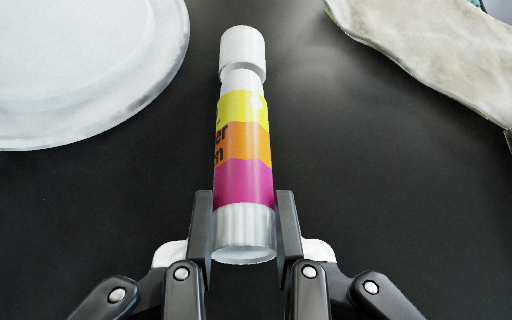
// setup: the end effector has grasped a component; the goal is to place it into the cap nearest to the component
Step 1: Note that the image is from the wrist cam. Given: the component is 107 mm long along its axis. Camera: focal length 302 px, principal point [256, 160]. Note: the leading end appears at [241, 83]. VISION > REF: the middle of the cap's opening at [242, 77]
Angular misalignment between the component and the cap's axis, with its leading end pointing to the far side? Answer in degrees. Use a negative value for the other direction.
8.6
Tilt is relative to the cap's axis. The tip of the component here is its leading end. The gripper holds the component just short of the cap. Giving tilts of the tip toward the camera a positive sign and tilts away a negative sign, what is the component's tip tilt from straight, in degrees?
-8.6°
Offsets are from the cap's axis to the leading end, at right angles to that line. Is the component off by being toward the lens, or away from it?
Toward the lens, 2 mm.
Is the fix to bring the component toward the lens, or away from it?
Away from the lens, 2 mm.
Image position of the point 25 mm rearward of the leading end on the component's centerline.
[242, 113]
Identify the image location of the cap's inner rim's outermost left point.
[220, 76]
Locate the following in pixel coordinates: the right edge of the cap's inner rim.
[264, 77]
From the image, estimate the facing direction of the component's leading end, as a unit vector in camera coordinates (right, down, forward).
[-0.03, -0.84, 0.55]
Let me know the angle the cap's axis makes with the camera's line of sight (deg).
49.9 deg
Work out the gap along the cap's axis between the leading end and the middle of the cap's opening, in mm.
7 mm
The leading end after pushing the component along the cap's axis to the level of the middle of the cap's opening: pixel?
[241, 74]
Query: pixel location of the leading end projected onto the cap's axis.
[242, 85]
